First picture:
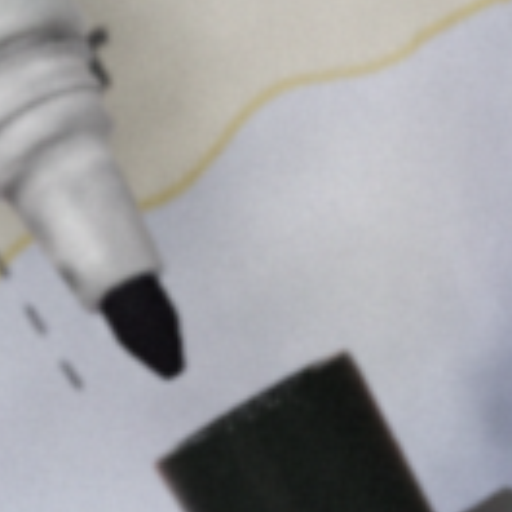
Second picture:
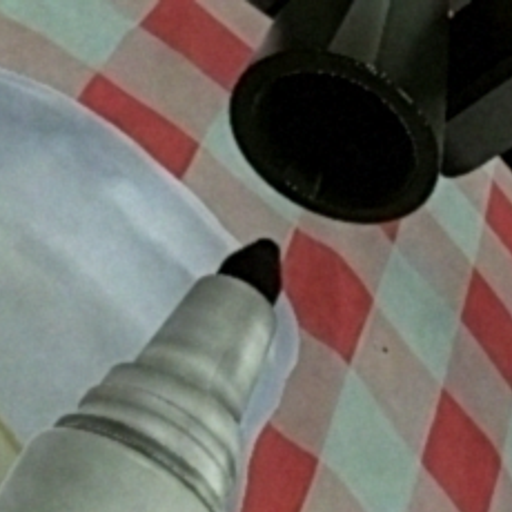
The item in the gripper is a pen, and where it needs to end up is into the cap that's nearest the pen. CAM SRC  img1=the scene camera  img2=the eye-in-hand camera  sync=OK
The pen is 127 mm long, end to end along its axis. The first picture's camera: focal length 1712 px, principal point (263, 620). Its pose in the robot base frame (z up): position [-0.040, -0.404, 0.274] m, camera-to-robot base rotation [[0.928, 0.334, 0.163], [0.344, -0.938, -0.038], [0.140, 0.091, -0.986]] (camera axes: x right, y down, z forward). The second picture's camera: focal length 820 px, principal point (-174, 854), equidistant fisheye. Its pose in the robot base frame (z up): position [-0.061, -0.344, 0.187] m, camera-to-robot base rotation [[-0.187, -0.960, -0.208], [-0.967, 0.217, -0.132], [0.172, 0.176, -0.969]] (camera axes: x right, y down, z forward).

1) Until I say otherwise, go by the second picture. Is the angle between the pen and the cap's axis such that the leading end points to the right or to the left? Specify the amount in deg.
right, 5°
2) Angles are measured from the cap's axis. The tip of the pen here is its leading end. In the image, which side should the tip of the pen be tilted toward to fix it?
Left
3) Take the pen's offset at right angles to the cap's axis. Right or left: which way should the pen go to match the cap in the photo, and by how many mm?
Right, 2 mm
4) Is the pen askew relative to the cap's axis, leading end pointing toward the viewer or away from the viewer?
toward
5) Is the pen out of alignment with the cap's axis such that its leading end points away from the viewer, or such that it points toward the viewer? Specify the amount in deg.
toward, 8°
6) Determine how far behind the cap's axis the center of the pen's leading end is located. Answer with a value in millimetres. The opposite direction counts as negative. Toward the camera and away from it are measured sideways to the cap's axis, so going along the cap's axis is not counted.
10
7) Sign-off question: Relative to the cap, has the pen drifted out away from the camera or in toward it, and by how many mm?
Out away from the camera, 10 mm
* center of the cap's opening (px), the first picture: (248, 404)
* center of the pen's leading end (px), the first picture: (175, 375)
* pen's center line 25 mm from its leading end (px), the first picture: (13, 96)
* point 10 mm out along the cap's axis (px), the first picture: (176, 282)
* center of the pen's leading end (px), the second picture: (270, 244)
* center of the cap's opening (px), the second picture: (332, 143)
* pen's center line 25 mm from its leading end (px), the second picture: (139, 473)
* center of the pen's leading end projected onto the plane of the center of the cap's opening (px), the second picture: (281, 214)
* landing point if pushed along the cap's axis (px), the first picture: (205, 425)
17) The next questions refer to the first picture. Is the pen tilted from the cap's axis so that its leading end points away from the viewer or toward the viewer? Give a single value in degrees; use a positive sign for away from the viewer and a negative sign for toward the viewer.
-9
